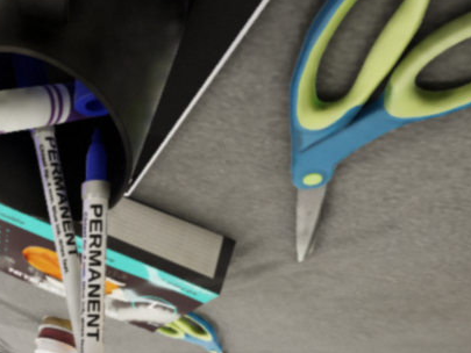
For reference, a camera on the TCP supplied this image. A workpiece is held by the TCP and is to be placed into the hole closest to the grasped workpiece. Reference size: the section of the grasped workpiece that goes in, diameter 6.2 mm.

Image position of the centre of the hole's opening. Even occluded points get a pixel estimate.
(97, 105)

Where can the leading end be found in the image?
(97, 128)

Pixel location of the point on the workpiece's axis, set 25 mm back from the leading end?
(95, 189)

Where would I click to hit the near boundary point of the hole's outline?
(97, 99)

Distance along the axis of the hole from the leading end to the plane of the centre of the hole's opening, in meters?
0.008 m

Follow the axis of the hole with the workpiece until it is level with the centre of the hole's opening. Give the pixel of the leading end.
(97, 109)

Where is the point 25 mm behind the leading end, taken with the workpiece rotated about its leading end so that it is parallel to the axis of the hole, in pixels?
(95, 189)

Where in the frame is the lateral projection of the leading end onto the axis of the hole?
(96, 125)
